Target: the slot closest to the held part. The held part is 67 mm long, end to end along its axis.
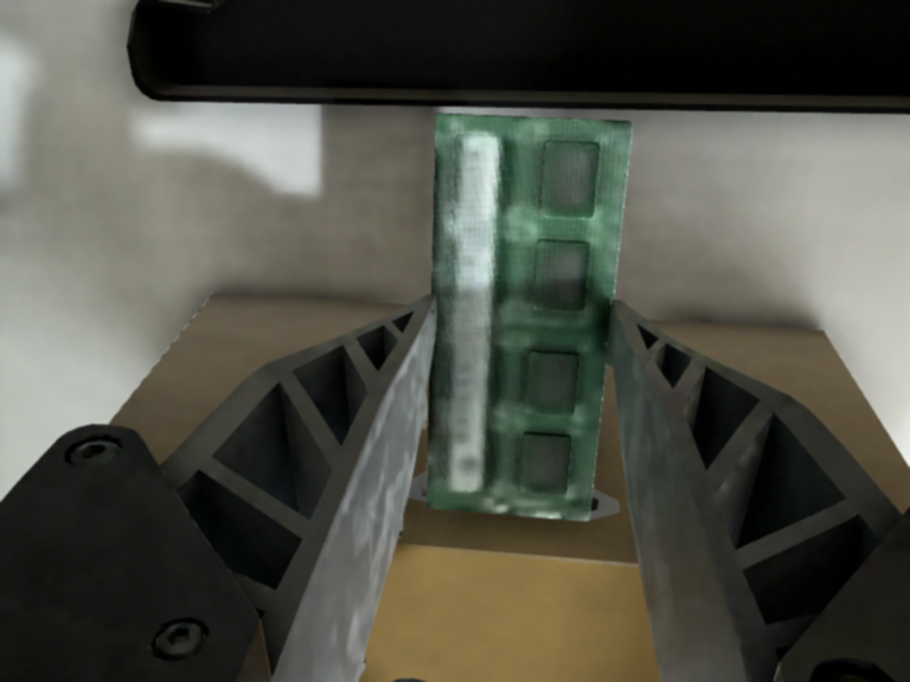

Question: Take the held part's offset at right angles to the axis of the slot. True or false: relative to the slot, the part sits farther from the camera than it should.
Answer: False

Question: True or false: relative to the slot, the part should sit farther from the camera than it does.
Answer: True

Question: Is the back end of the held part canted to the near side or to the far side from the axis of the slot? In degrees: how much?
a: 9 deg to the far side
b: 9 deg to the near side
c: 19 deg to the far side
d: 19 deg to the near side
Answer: a

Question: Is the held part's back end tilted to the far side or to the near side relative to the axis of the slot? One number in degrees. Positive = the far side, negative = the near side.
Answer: 9

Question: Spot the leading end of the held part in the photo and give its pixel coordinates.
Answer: (507, 513)

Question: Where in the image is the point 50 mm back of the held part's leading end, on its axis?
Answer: (526, 231)

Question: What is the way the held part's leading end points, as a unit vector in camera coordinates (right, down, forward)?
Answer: [-0.03, 0.93, 0.36]

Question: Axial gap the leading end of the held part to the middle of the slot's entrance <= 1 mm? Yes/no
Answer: No

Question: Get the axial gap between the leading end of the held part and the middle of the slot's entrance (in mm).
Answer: 6.3 mm

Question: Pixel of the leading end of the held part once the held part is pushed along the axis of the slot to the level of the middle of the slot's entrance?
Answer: (505, 540)

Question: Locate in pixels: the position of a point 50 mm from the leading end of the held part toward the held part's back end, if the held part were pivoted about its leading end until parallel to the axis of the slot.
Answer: (525, 248)
